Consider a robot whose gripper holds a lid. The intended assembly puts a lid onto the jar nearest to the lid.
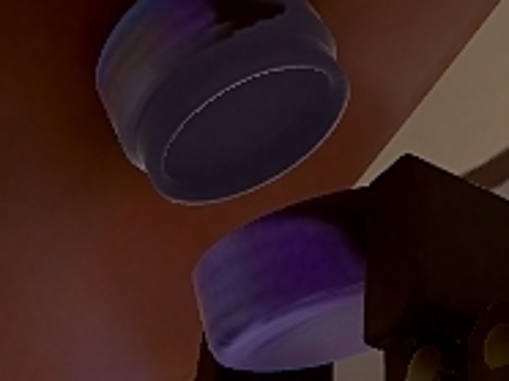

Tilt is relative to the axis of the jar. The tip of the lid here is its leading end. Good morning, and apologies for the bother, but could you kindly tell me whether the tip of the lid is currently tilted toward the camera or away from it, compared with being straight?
Away
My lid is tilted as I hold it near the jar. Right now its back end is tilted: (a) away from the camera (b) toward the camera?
b
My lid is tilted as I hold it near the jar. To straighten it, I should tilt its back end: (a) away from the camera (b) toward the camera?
a
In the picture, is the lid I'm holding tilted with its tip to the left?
No
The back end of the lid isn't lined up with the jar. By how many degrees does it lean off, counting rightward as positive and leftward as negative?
-14°
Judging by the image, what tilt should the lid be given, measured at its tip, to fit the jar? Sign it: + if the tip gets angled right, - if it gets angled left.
-14°
